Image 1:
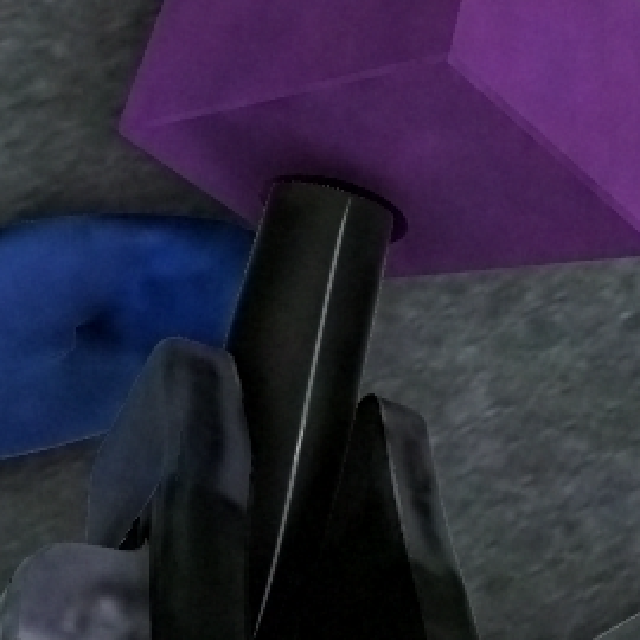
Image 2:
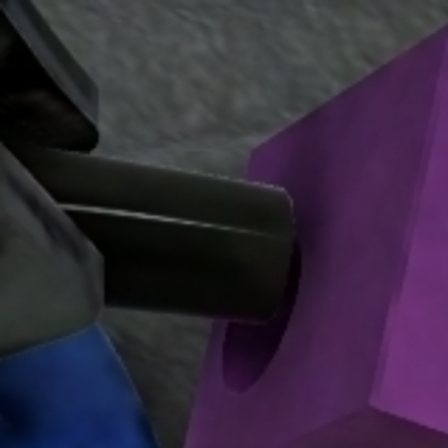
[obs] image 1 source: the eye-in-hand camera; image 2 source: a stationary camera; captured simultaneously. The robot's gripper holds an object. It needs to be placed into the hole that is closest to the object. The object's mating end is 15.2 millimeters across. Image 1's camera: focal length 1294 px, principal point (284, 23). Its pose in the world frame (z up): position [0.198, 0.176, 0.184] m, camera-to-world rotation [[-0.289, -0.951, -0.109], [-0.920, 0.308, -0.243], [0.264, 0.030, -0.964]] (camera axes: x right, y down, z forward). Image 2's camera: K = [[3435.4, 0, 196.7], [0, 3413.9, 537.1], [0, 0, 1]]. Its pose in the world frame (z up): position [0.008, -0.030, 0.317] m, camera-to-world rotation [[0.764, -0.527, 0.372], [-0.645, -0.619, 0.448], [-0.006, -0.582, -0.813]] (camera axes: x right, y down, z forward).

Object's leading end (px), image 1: (333, 200)
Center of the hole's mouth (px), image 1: (332, 211)
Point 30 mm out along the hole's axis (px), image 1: (267, 465)
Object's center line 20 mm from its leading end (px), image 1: (288, 378)
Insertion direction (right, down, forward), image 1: [0.25, -0.82, 0.51]
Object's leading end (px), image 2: (275, 256)
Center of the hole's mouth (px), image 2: (260, 312)
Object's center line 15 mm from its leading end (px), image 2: (134, 236)
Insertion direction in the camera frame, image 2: [0.89, 0.30, 0.34]
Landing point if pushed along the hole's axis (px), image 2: (288, 261)
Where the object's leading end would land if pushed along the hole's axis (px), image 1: (336, 188)
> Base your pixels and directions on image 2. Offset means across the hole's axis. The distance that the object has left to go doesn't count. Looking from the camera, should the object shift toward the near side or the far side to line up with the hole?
Far side
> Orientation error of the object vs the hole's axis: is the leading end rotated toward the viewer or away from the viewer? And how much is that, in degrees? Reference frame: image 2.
Toward, 5°
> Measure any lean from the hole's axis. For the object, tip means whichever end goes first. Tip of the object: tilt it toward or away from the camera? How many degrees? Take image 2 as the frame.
Away, 5°
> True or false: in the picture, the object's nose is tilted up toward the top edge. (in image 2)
True
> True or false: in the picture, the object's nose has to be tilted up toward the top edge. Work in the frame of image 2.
False
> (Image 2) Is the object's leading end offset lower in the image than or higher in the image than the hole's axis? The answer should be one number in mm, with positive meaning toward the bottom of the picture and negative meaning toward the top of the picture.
-6
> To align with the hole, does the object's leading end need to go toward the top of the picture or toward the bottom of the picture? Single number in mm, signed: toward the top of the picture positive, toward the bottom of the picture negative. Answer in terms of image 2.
-6
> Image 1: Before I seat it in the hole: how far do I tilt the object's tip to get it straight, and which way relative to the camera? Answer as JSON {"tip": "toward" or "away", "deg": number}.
{"tip": "away", "deg": 13}
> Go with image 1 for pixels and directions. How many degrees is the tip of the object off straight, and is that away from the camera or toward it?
13°, toward the camera
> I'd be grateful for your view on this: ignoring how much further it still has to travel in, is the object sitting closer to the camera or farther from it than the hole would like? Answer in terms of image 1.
closer
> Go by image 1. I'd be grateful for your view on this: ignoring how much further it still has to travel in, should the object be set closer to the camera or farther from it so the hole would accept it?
farther
